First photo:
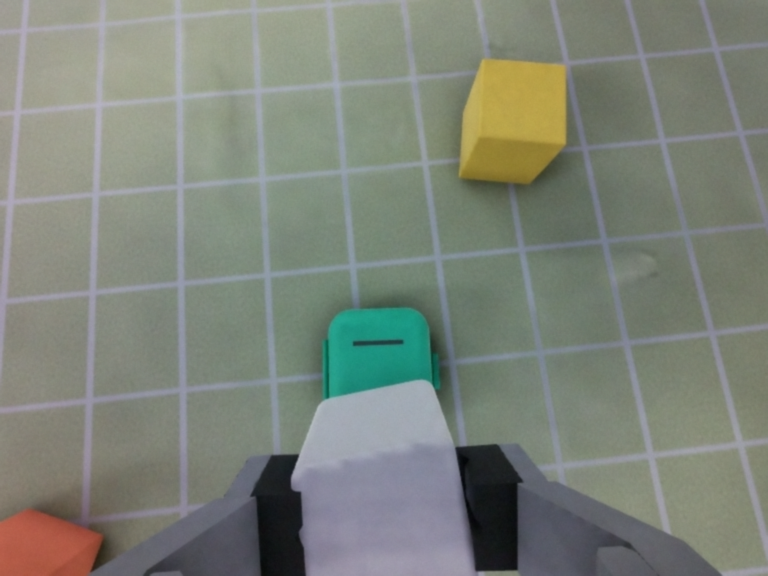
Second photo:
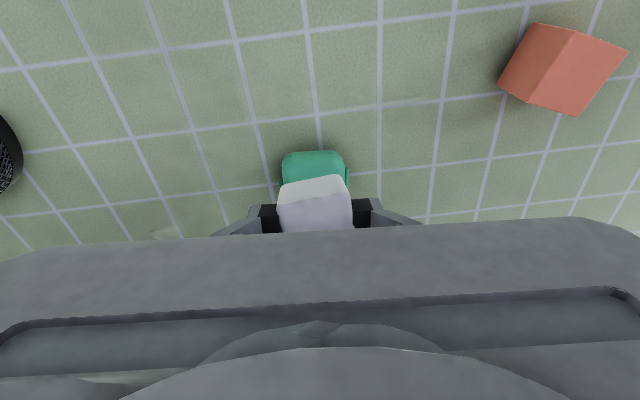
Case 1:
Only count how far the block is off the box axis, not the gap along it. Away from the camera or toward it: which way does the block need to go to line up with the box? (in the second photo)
away

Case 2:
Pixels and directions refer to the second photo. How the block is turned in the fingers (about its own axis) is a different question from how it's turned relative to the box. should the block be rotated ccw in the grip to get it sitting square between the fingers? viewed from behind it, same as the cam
no

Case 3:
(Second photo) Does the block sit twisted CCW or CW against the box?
It sits twisted 9° CCW.

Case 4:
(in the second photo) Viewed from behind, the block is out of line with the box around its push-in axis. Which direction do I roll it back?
Clockwise

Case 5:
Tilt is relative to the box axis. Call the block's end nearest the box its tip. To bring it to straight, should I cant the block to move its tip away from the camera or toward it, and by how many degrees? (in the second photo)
Tip toward the camera, 11°
